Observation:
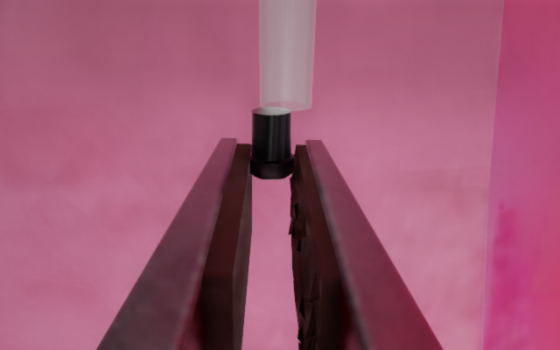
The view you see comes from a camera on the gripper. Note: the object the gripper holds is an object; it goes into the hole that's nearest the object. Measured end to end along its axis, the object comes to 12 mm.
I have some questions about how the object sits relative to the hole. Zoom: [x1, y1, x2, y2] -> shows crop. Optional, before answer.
[200, 70, 330, 200]
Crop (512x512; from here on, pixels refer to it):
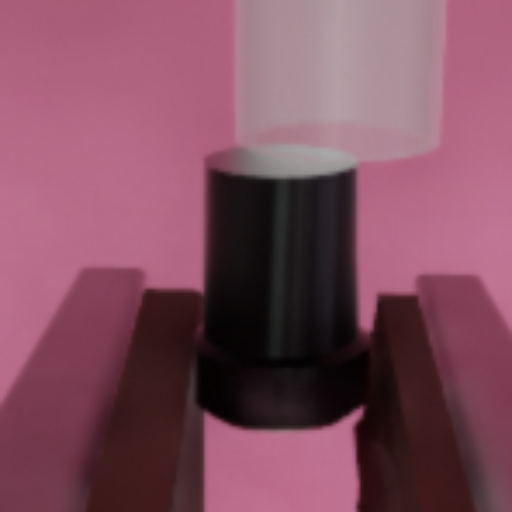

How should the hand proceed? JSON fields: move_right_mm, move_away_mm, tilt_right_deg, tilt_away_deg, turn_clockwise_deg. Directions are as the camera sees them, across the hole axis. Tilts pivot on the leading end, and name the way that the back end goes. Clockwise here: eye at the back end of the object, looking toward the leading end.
{"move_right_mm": 2.6, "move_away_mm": 2.9, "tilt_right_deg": 0, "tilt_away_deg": 0, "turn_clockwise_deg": 0}

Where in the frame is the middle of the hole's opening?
(337, 140)

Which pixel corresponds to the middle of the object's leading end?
(280, 160)

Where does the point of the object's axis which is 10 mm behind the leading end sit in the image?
(280, 367)

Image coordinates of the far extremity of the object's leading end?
(282, 144)

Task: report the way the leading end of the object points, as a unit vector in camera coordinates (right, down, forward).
[0.01, -0.93, -0.37]

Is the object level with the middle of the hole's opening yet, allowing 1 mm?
Yes

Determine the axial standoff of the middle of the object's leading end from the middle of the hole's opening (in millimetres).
0.4

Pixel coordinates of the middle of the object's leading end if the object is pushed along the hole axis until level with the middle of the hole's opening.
(280, 152)

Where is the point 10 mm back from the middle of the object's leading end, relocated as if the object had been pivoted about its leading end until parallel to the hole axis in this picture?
(279, 367)

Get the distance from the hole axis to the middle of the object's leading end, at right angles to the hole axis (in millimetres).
3.9
